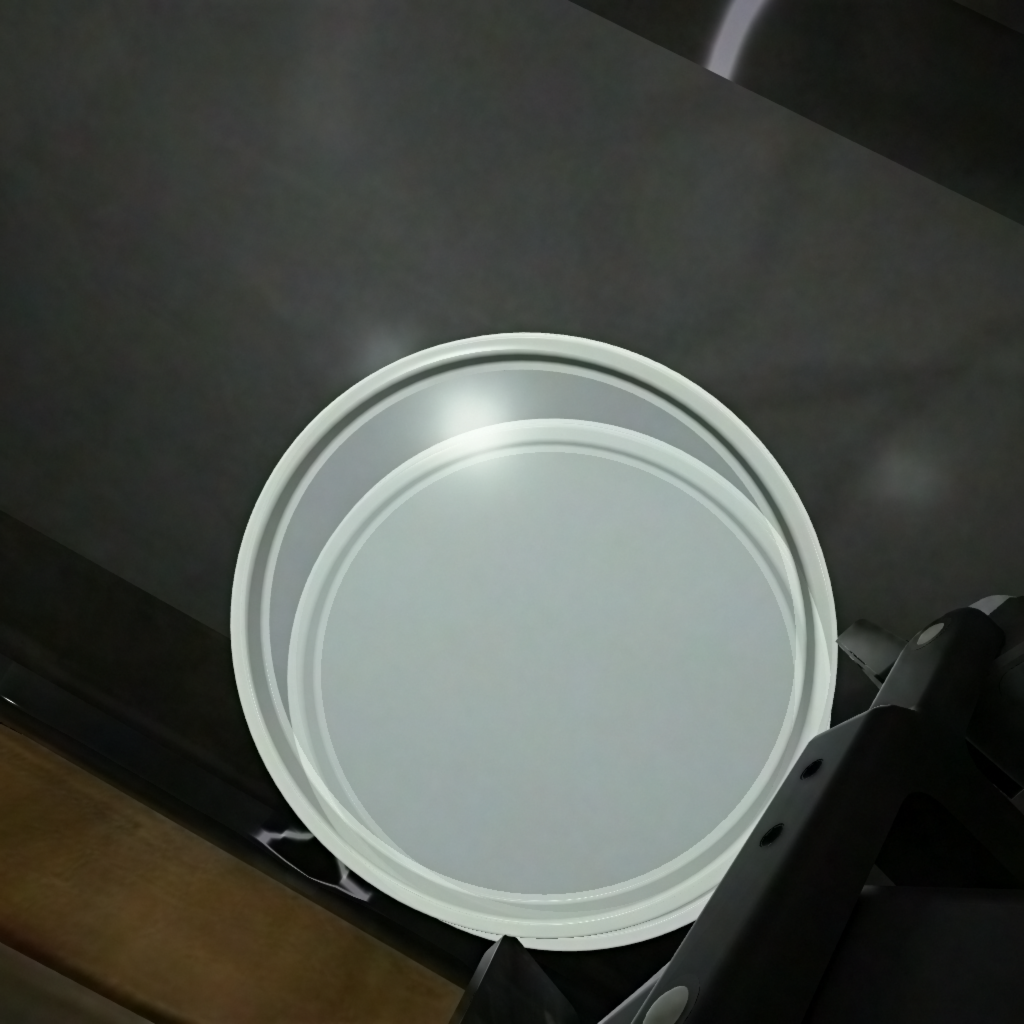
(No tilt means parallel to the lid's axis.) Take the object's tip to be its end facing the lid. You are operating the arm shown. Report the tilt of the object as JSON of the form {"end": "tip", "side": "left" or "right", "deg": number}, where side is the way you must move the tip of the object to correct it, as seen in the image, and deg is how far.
{"end": "tip", "side": "left", "deg": 3.5}

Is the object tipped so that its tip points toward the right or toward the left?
Its tip points toward the right.

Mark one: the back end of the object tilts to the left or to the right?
left

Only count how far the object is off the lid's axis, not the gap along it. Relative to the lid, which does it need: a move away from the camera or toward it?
away

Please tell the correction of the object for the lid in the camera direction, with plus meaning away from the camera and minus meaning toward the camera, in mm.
+14.4 mm

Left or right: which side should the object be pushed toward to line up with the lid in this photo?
right

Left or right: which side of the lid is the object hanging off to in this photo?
left
